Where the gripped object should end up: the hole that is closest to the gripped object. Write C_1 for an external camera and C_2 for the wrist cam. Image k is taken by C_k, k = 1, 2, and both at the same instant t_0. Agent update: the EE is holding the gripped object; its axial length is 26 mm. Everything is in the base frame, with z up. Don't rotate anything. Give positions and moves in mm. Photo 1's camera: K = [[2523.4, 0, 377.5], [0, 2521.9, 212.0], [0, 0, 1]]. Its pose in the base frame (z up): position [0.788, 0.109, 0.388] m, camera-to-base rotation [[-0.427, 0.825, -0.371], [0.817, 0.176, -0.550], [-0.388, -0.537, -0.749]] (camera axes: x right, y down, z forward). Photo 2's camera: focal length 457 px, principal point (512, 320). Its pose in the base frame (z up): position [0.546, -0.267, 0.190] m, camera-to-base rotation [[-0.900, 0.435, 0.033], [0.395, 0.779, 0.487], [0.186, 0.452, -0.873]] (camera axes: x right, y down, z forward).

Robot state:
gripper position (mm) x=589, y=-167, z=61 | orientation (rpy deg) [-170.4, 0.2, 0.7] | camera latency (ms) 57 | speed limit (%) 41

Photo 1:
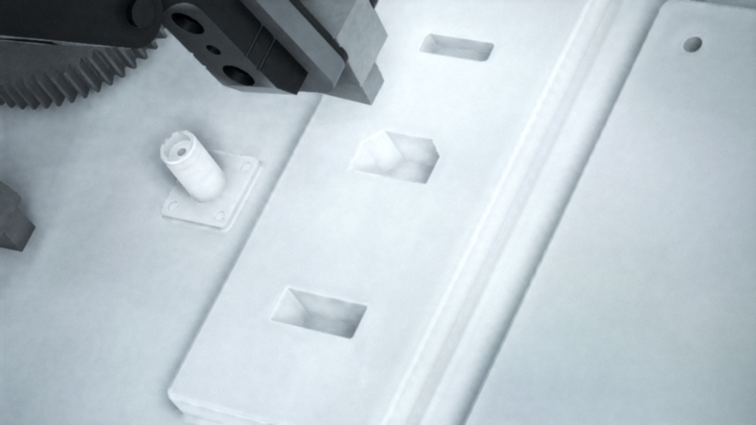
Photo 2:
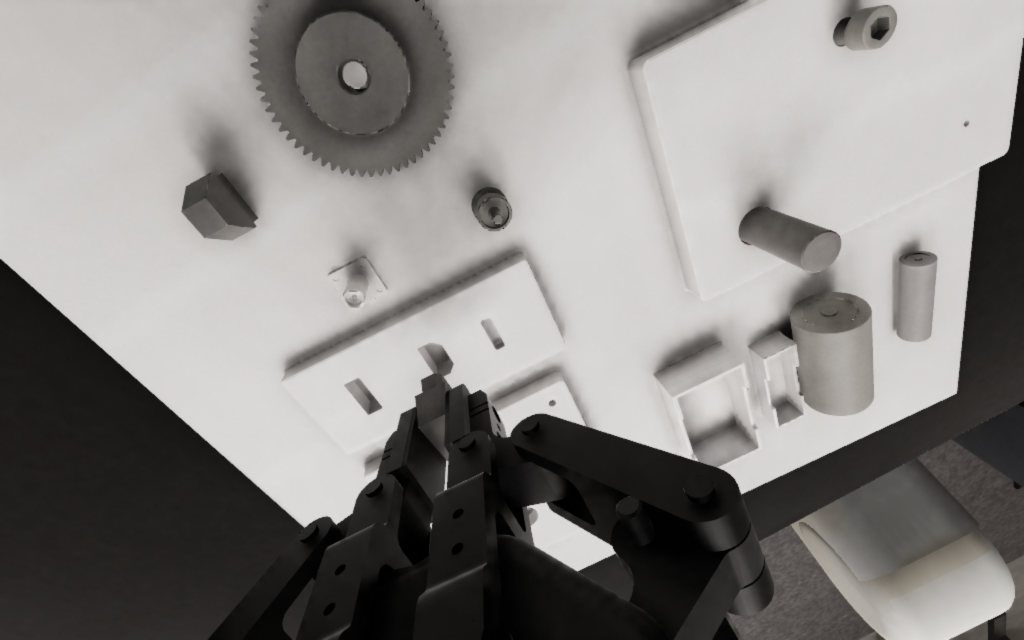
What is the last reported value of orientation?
[-170.4, 0.2, 0.7]
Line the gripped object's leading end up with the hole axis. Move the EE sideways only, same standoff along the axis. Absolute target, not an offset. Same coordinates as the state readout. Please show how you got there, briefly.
Now at x=589, y=-167, z=61
Move by x=1, y=1, z=0
x: 589 + 1 = 590
y: -167 + 1 = -166
z: 61 + 0 = 61
So: x=590, y=-166, z=61
